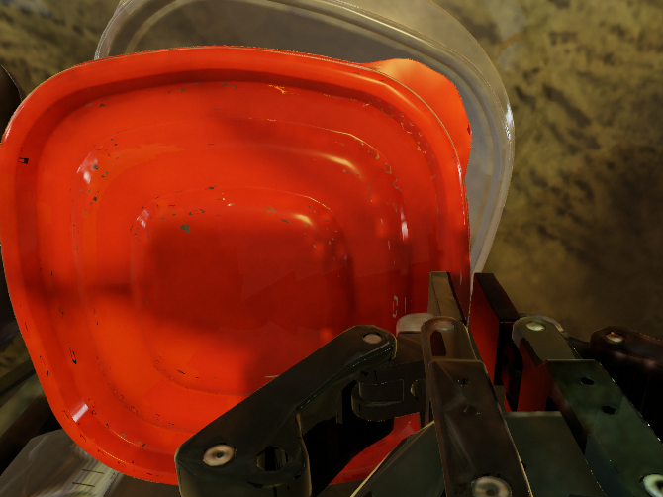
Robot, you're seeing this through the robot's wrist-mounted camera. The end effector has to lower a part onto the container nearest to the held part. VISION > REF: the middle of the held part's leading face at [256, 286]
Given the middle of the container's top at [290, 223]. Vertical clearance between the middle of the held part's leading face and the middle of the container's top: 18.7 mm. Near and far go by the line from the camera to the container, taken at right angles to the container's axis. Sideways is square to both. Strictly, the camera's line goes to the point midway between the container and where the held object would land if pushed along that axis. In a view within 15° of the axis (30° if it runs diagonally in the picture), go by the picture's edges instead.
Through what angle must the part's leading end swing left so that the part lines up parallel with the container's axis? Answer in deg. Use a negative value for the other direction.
3.2
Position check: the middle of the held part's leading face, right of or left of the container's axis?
Left
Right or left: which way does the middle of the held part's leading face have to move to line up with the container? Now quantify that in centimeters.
Right, 0.08 cm
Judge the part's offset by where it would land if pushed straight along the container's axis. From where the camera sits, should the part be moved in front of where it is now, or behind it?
in front
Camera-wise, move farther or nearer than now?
Nearer
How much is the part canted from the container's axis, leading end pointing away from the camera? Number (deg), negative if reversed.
5.6
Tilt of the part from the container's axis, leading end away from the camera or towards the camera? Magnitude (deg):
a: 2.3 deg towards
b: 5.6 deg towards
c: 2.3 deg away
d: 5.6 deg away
d
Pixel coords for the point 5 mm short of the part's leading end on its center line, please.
[253, 291]
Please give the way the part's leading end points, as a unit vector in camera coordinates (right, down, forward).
[-0.02, -0.31, 0.95]
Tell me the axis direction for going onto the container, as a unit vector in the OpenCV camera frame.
[-0.02, -0.41, 0.91]
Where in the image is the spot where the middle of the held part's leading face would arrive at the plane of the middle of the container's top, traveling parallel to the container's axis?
[266, 266]
